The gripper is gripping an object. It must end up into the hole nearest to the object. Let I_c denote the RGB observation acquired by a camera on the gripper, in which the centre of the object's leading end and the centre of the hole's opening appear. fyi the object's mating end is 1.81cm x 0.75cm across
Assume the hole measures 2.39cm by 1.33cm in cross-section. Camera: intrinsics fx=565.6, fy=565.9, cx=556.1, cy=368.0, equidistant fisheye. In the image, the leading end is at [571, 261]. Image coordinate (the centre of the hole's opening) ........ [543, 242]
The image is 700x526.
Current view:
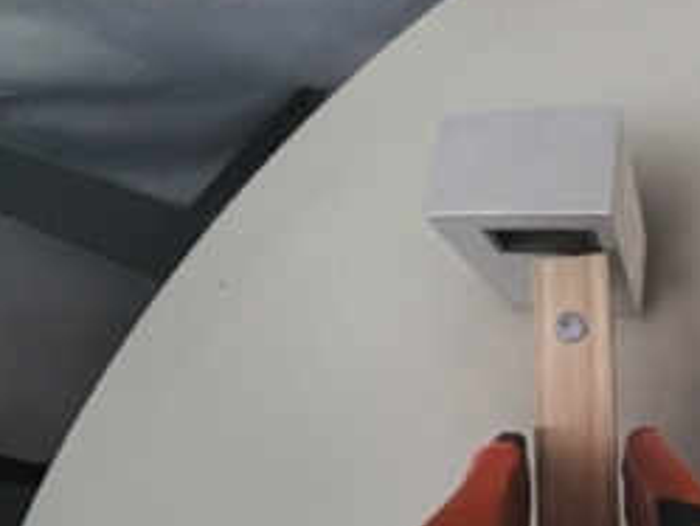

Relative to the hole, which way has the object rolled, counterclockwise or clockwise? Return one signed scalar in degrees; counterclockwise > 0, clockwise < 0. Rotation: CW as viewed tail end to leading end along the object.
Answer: -1.7

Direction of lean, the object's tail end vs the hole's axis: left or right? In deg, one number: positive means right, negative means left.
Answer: +7.9

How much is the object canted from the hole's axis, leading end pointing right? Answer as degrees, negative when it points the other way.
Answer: -7.9

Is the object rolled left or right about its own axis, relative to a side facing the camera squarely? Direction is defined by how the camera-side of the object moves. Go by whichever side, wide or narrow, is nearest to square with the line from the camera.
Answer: left

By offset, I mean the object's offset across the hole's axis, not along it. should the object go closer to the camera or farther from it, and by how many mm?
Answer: farther from the camera, 4.5 mm

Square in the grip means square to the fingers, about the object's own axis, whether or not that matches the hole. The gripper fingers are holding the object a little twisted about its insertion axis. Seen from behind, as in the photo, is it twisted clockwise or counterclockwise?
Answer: Counterclockwise

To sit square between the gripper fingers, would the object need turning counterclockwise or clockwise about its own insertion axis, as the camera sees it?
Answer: Clockwise

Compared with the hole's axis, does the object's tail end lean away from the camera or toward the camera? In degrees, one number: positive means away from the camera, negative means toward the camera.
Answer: -2.0

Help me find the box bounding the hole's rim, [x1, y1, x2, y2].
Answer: [491, 231, 594, 253]

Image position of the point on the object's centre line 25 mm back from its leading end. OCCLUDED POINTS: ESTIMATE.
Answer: [574, 361]

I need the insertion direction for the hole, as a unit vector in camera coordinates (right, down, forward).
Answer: [0.12, -0.98, 0.19]

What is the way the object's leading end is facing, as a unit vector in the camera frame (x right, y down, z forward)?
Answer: [-0.02, -0.98, 0.21]

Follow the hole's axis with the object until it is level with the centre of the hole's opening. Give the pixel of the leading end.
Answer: [574, 238]
